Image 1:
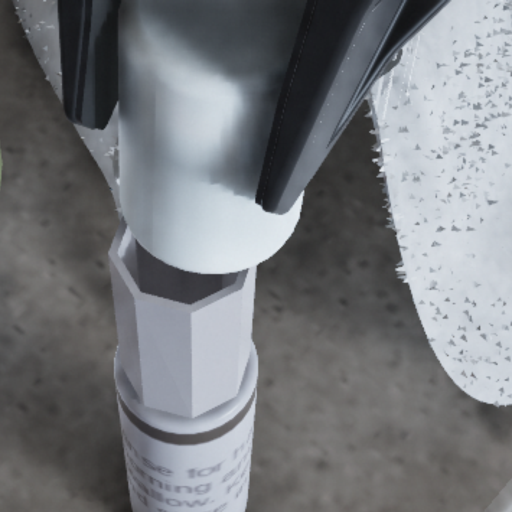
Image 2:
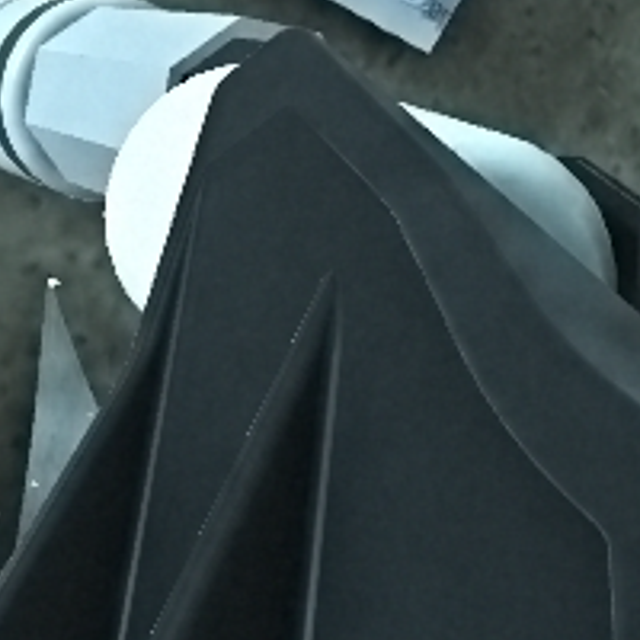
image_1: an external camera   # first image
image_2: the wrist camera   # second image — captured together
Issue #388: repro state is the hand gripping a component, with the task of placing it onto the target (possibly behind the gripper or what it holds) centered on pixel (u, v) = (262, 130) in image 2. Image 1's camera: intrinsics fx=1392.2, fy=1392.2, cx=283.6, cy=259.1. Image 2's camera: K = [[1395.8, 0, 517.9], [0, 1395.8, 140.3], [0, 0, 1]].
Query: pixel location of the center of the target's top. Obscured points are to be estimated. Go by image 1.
(183, 246)

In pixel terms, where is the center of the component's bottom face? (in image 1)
(210, 204)

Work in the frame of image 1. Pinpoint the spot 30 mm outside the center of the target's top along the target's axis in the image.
(181, 144)

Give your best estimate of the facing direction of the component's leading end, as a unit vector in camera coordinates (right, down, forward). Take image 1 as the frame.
[-0.09, 0.55, 0.83]

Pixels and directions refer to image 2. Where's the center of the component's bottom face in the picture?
(240, 201)

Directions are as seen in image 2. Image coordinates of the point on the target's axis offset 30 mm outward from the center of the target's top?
(410, 161)

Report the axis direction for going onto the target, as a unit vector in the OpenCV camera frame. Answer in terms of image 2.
[-0.59, -0.10, 0.80]

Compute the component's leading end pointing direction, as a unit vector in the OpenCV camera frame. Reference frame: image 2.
[-0.56, -0.18, 0.81]

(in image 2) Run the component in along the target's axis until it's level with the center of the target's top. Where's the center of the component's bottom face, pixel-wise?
(230, 198)

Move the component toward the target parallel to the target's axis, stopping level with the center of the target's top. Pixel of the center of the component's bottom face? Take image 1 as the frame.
(210, 212)

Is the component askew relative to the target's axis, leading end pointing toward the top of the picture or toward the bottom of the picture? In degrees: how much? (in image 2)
up, 5 degrees

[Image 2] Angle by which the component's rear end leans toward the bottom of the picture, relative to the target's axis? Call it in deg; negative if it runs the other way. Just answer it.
5

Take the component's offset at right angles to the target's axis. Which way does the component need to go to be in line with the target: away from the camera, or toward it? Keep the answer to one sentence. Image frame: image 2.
It needs to go away from the camera.

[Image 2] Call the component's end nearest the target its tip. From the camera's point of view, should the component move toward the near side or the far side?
Toward the far side.

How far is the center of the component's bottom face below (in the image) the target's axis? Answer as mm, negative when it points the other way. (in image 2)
7.9

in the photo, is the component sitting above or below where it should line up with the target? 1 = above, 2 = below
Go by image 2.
2

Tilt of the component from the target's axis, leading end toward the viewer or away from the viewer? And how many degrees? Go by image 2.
away, 1 degree
